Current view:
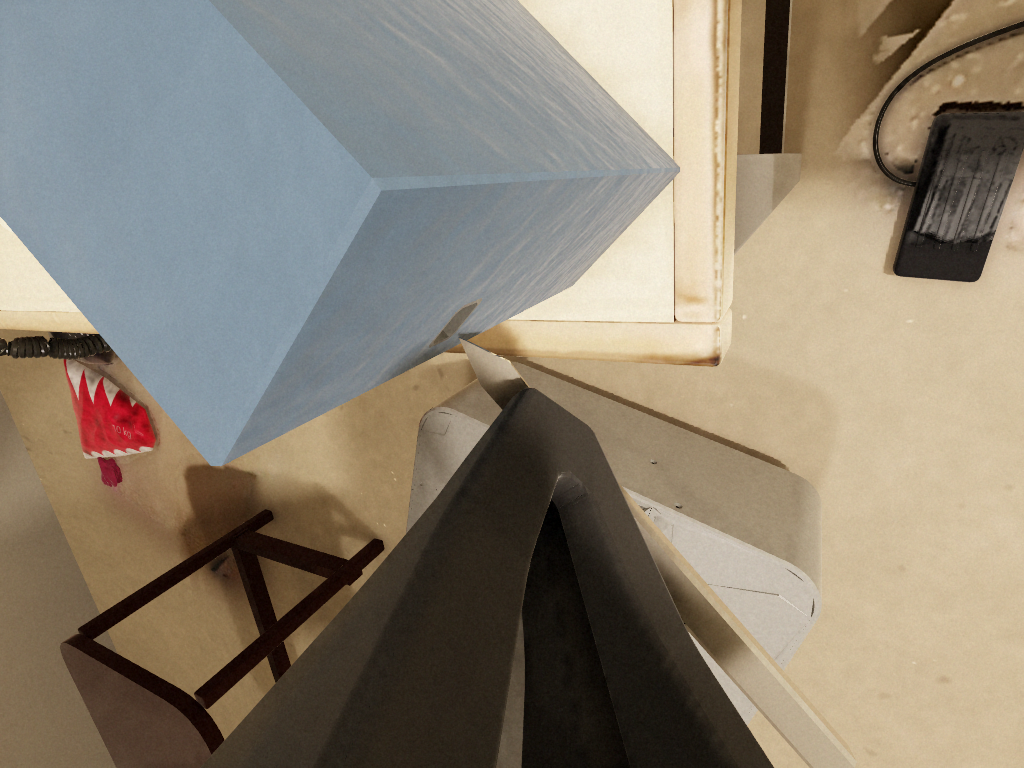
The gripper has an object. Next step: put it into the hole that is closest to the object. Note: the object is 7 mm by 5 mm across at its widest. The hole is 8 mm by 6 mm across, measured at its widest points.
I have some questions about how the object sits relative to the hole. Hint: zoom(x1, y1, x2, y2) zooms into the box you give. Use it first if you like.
zoom(380, 280, 540, 440)
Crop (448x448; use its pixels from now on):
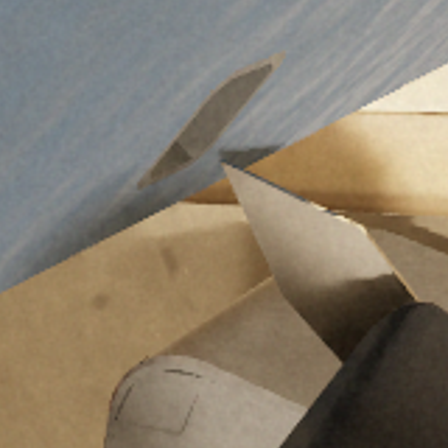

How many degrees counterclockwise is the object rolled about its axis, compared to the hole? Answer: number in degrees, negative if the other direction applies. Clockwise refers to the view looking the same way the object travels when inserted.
-19

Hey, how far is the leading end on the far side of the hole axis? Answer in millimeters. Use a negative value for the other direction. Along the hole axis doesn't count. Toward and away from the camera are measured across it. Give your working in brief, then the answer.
Leading end at (223,159), hole at (211,120)
Gap along the axis ≈ 1.0 mm
Pushed straight in, it lands at (211,146)
Its miss has a component of 18.5 px away from the camera
Scale that way ≈ 3.94 px/mm
Offset = 18.5 / 3.94 = 4.7 mm
So: +4.7

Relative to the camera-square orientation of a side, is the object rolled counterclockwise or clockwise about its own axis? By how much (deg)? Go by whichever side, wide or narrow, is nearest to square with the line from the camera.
16° counterclockwise

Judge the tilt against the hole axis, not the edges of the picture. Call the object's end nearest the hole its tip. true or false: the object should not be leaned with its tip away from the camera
false
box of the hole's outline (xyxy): [140, 58, 281, 183]
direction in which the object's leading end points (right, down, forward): [-0.66, -0.75, -0.10]
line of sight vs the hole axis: 77°
